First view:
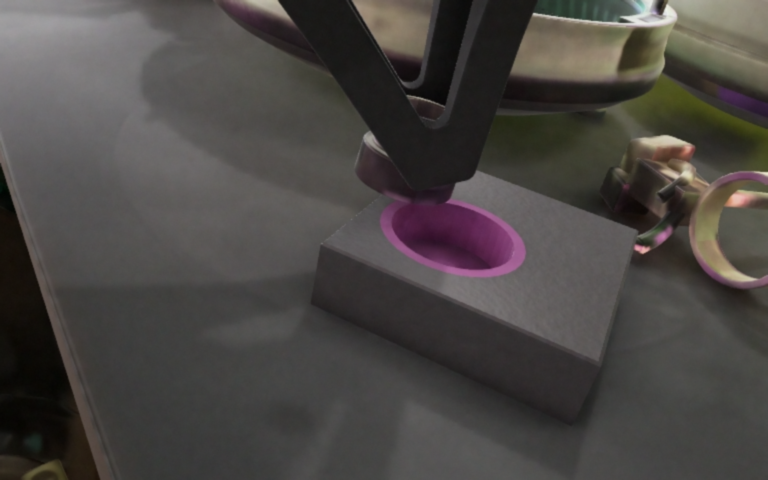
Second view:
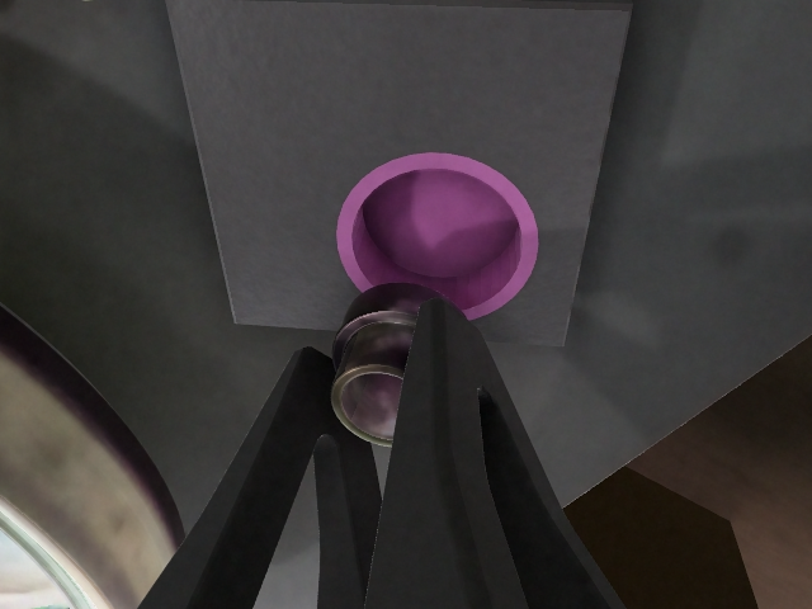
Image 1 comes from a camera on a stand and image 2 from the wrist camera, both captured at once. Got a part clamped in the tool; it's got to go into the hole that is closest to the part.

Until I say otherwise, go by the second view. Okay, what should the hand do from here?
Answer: Swing the part's tail end 6° right and 2° farther from the camera, pivoting on its leading end. Move the part 2 mm right and 17 mm closer to the camera. Then push it straight in.
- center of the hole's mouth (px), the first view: (453, 233)
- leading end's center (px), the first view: (402, 182)
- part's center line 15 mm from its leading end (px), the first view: (420, 125)
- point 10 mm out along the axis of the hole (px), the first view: (463, 196)
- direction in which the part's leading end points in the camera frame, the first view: [-0.27, 0.85, 0.44]
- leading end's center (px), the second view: (408, 336)
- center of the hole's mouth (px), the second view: (435, 246)
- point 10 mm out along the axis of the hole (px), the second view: (431, 279)
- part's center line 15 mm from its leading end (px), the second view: (390, 391)
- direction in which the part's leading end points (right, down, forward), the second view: [0.21, -0.57, 0.80]
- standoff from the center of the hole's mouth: 5 mm
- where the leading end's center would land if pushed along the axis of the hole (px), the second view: (411, 317)
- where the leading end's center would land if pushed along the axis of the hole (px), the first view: (397, 201)
